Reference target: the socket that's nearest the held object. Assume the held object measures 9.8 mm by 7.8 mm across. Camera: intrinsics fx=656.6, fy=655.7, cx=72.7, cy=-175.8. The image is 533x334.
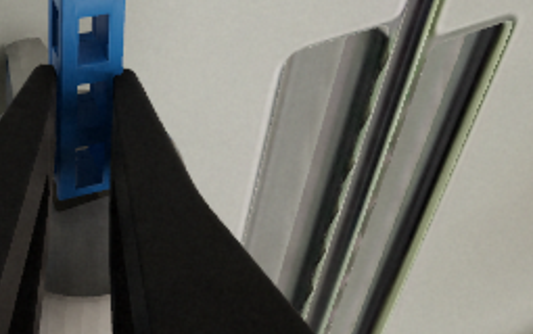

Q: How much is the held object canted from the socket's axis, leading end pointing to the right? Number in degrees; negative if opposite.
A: 2

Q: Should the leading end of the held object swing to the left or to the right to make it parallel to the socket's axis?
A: Left

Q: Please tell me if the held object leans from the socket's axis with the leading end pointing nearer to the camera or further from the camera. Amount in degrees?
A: Nearer, 7°

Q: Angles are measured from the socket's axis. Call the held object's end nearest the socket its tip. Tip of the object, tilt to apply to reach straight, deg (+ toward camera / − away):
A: -7°

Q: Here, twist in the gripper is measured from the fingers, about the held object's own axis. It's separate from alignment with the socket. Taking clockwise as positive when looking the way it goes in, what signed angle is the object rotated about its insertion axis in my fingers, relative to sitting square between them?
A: -19°

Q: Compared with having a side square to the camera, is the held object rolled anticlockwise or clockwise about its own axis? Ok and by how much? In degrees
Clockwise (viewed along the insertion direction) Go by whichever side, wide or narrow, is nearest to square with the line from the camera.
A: Anticlockwise, 18°

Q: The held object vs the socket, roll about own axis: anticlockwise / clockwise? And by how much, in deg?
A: Clockwise, 4°

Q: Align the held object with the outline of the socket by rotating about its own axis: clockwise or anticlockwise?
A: Anticlockwise
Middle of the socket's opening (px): (79, 177)
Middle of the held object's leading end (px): (81, 175)
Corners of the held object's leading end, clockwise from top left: (47, 163), (102, 151), (118, 188), (59, 202)
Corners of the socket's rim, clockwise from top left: (39, 163), (99, 145), (120, 191), (56, 212)
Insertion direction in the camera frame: [-0.04, 0.90, 0.44]
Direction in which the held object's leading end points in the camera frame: [-0.01, 0.95, 0.32]
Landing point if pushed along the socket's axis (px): (80, 192)
